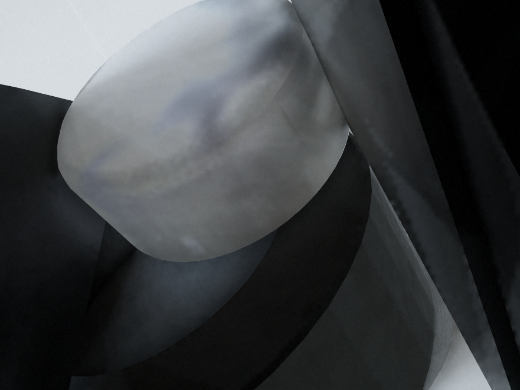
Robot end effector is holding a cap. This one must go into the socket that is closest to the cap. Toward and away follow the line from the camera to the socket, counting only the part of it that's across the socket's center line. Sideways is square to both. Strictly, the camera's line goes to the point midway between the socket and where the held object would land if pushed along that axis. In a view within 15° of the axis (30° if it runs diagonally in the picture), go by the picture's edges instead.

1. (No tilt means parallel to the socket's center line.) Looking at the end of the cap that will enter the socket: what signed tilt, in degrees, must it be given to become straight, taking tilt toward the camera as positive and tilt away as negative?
10°
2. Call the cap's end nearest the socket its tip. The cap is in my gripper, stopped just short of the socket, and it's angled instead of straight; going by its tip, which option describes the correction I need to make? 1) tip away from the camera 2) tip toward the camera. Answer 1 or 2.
2
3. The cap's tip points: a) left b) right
b
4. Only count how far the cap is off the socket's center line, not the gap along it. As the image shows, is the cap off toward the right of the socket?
Yes
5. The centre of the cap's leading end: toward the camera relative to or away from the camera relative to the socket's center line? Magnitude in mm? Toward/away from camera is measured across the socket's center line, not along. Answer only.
Away, 0.4 mm
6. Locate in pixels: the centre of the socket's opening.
x=152, y=248
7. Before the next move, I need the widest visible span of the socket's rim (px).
301 px
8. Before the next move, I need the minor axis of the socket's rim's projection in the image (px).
147 px
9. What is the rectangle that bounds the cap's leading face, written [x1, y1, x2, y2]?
[120, 66, 351, 263]
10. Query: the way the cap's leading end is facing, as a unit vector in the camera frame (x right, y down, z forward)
[0.48, 0.64, 0.60]
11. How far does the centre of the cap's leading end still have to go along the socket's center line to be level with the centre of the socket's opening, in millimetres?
5.6 mm
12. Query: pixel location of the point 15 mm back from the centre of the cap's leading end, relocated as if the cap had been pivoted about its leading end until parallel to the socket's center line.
x=178, y=79
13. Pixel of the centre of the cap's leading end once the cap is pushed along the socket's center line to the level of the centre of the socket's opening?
x=244, y=179
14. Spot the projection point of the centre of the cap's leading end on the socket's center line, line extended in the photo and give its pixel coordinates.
x=133, y=224
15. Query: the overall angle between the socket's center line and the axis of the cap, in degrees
10°
